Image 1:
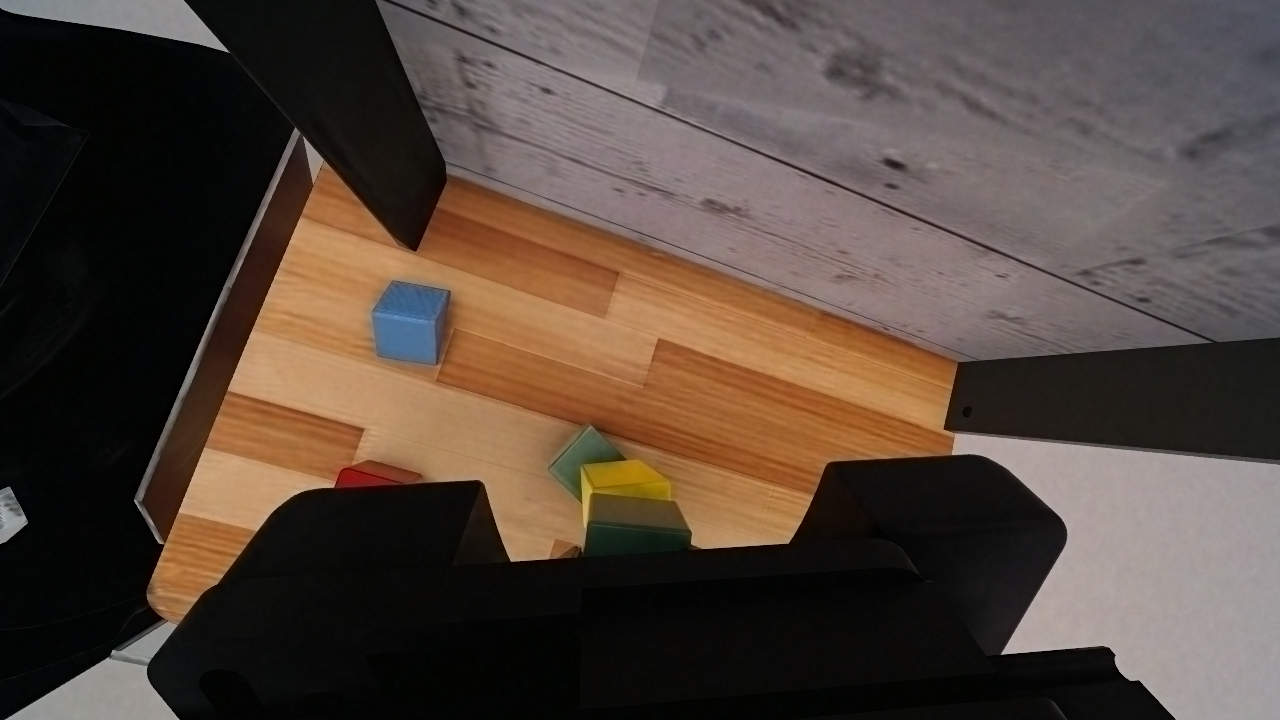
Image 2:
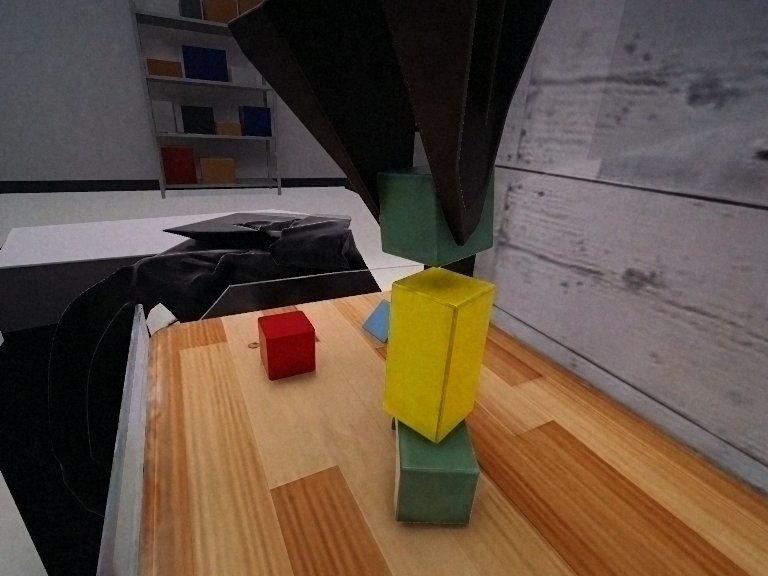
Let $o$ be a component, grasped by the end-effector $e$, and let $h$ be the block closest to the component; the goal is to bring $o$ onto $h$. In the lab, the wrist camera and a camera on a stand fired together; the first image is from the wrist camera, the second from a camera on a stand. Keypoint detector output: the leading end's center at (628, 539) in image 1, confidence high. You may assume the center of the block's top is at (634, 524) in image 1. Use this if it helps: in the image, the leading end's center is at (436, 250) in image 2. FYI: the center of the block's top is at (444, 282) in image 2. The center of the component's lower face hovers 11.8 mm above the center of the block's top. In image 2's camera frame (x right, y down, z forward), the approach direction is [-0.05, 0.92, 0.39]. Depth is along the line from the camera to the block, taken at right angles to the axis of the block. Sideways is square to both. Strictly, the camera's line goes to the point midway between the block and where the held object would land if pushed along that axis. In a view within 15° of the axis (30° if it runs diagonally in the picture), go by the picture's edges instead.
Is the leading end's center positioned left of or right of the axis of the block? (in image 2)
Left
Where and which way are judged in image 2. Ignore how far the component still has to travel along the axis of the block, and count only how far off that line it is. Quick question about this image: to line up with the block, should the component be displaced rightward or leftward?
It should be displaced rightward.
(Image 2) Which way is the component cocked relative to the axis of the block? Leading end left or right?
Right
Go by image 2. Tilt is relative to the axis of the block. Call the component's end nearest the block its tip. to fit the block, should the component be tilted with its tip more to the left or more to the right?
left
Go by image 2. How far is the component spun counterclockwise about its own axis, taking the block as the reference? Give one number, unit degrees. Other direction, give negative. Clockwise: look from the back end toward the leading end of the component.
-10
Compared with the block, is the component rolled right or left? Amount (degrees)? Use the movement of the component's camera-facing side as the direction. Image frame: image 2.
Left, 10°
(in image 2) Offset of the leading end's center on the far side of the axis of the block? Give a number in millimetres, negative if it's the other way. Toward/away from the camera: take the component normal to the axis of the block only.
1.1
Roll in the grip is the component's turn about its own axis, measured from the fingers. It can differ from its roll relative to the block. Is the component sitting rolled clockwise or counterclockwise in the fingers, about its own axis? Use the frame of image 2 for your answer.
Clockwise
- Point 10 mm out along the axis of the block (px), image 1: (639, 532)
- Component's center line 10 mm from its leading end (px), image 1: (630, 551)
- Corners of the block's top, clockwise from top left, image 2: (390, 281), (434, 264), (496, 284), (457, 306)
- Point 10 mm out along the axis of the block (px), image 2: (447, 257)
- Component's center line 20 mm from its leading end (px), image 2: (434, 195)
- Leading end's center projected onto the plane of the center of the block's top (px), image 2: (433, 280)
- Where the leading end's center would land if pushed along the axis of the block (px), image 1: (623, 529)
